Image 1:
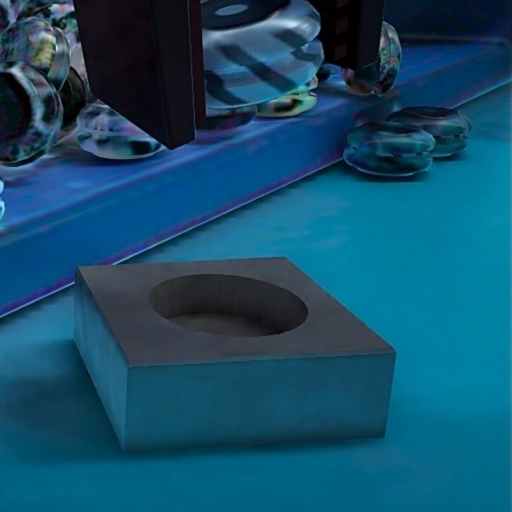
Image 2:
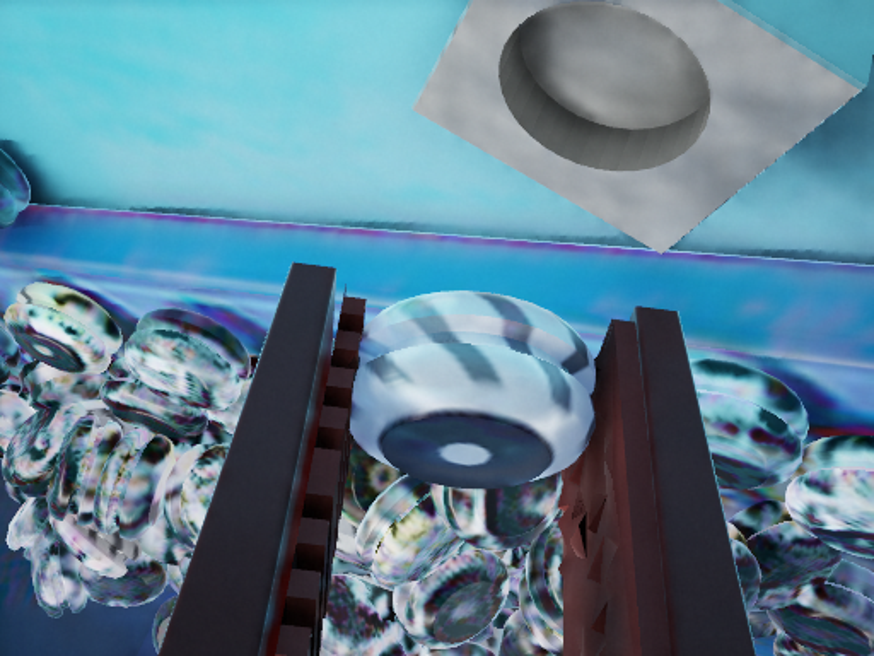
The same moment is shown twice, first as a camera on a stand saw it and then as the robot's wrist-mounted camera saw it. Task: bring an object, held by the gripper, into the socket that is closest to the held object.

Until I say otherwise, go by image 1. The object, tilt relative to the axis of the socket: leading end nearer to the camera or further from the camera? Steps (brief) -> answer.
If it were straight, the object would be seen about 80° from end-on
It's seen about 69° from end-on
Its tail end leans 80 - 69 = 11° nearer to the camera, so its leading end points further from the camera
Final answer: further

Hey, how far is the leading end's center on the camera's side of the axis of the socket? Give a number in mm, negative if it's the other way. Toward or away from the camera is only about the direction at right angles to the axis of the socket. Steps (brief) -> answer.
Image 1: leading end at [242, 88], socket at [226, 302]
Image 2: leading end at [474, 339], socket at [600, 93]
Let g be the gap along the axis, d the offset away from image 1's camera, and s the offset to the right in image 1
s ≈ 0.0 mm
In image 1 it looks 31.3 mm out along the axis: 0.92 g + 0.4 d = 31.3
In image 2 it looks -2.5 mm across the axis (right is positive): -0.58 d - 0.81 s = -2.5
Solving: g = 32.1 mm, d = 4.3 mm
Final answer: -4.3

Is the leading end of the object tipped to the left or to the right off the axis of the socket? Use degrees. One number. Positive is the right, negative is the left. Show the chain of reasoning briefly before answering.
Leading end at [242, 88]
10 mm back along its center line: [233, 22]
If it were straight, that would be at [247, 18]
The difference has a component of 14.0 px to the left
At about 7.41 px/mm, that's 14.0 / 7.41 = 1.9 mm
Its tail end leans asin(1.9 / 10) = 11° that way, so its leading end points to the right
Final answer: +11
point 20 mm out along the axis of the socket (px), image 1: [235, 177]
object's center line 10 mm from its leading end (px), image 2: [466, 434]
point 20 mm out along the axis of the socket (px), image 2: [546, 231]
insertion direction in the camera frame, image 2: [0.35, -0.79, 0.50]
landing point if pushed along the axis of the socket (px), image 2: [571, 107]
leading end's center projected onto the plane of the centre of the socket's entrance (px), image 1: [227, 292]

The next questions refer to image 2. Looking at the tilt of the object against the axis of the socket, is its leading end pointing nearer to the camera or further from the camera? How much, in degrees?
further, 3 degrees
